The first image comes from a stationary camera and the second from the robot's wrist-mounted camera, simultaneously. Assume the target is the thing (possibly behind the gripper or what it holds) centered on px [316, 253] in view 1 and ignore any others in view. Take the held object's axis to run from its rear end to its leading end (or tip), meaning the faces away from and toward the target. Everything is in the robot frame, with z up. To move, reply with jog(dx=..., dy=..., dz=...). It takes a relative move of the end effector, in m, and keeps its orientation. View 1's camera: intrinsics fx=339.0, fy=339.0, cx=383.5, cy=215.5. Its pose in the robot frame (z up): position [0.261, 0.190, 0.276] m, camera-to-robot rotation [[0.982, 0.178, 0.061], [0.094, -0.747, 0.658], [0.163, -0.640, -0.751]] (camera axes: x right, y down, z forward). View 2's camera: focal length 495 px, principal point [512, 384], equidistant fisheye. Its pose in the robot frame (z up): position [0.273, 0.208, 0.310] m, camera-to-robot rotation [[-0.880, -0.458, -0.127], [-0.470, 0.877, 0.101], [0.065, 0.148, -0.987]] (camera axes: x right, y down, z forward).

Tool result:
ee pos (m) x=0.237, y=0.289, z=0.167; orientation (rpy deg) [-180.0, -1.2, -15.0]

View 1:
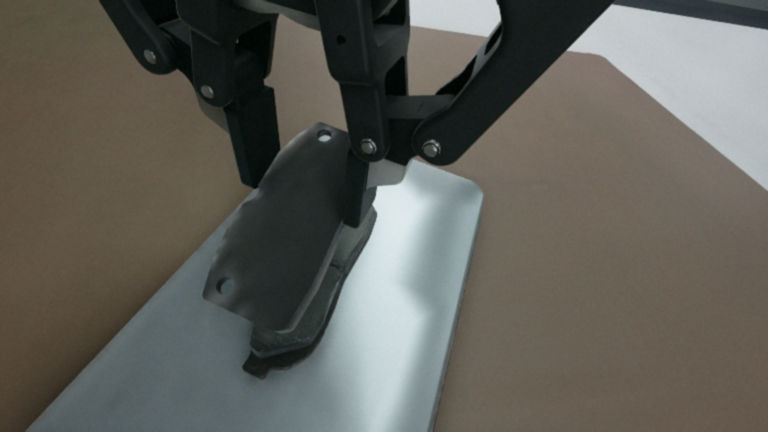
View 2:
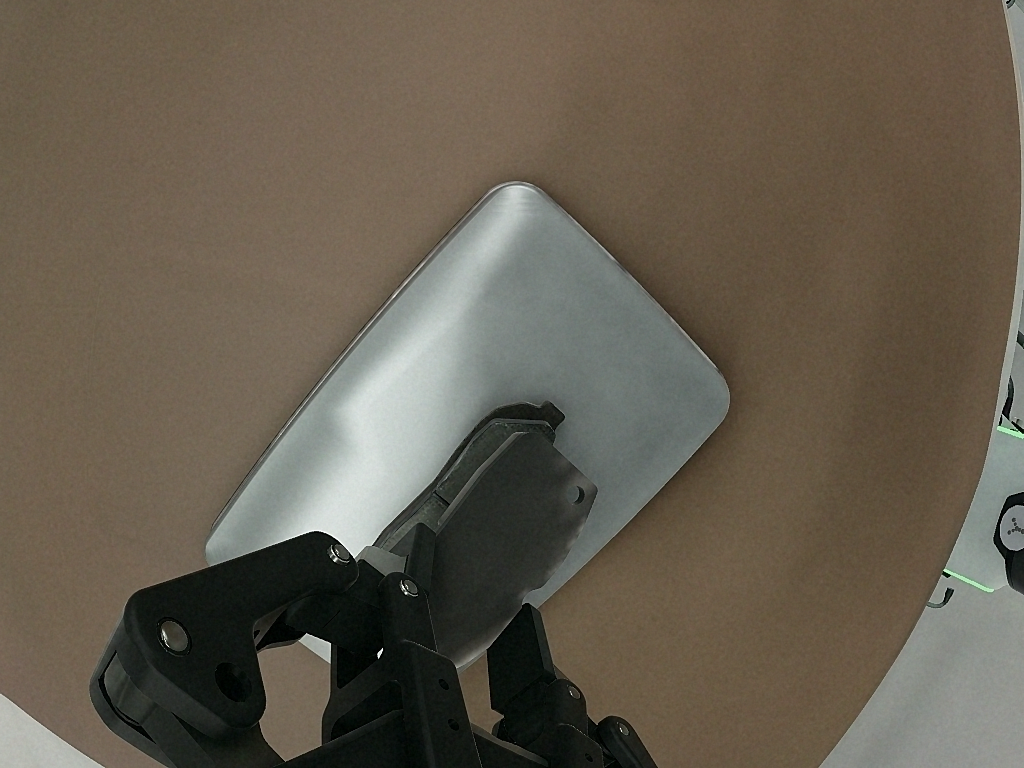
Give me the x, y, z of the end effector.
x=0.237, y=0.289, z=0.167
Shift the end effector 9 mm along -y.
jog(dx=0.000, dy=-0.009, dz=0.000)
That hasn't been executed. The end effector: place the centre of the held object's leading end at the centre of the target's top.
jog(dx=-0.002, dy=0.004, dz=-0.026)
